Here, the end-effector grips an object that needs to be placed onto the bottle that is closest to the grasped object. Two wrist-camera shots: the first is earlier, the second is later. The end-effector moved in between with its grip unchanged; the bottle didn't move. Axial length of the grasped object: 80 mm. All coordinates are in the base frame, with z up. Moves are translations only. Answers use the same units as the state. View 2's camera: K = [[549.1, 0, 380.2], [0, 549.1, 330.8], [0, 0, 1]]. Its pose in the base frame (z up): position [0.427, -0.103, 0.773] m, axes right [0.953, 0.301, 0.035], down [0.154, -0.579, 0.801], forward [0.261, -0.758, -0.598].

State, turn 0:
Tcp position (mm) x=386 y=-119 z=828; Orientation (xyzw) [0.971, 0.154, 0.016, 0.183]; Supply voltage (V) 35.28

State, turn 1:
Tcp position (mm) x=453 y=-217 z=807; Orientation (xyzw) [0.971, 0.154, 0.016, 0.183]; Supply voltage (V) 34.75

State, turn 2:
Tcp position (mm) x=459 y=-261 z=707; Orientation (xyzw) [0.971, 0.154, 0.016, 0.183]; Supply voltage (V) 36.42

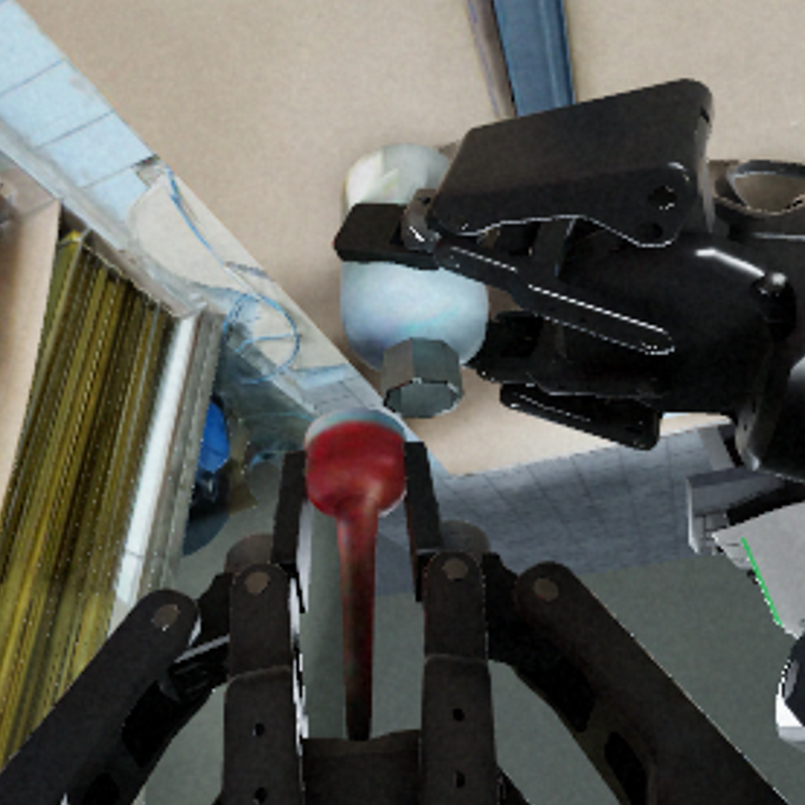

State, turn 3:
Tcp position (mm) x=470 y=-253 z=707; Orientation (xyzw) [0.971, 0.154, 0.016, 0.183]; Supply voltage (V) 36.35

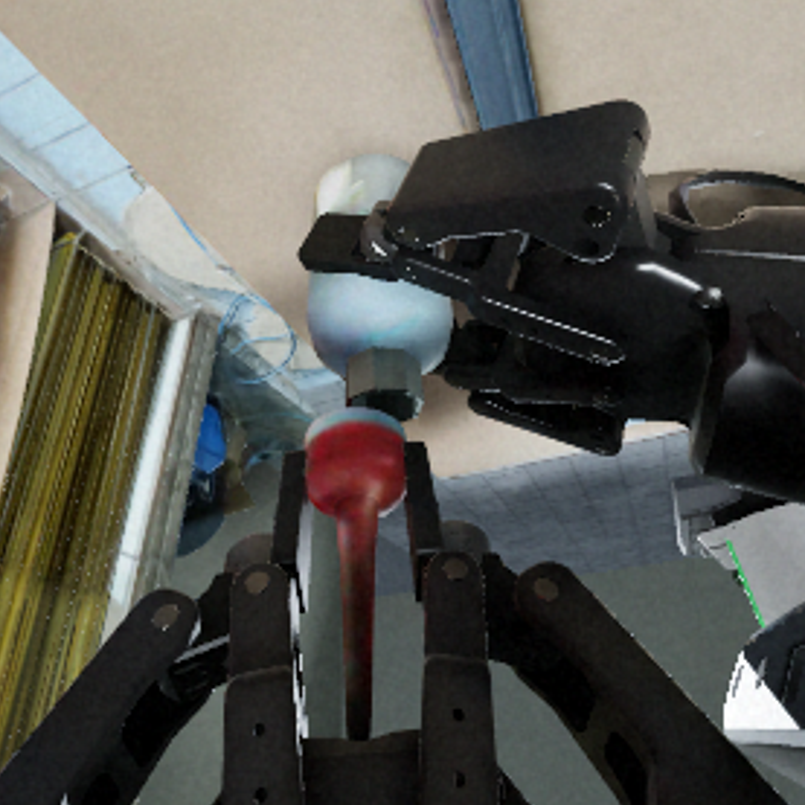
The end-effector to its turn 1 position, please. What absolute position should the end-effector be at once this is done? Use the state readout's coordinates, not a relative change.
x=453 y=-217 z=807
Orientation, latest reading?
[0.971, 0.154, 0.016, 0.183]
